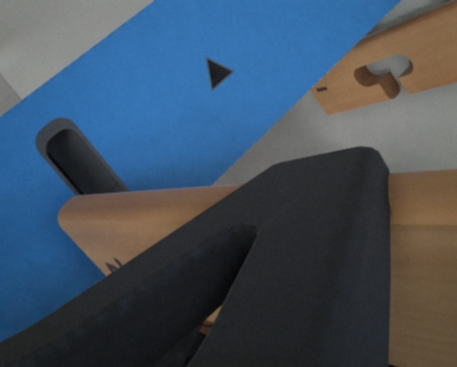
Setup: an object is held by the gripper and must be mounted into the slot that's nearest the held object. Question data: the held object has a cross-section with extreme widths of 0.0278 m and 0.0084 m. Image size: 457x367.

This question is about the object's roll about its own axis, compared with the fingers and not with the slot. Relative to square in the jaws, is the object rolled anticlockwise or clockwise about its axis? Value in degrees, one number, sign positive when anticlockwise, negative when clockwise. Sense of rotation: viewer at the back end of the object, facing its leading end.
1.4
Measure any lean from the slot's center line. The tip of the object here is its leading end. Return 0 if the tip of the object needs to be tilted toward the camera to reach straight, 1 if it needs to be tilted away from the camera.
1
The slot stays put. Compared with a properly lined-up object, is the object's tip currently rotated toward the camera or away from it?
The tip is rotated 6.9° toward the camera.
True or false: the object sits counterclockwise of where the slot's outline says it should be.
True.
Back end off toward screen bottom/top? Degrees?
Toward screen top, 1.8°
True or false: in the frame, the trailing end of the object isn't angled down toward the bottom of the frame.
True
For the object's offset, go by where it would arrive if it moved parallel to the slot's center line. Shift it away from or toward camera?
Away
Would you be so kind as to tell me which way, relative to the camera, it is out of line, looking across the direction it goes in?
Toward the camera
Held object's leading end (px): [109, 250]
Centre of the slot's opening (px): [93, 181]
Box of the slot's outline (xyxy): [45, 129, 137, 230]
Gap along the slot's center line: 19.4 mm
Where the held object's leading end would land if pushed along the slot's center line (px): [83, 244]
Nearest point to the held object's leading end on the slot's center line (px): [120, 178]
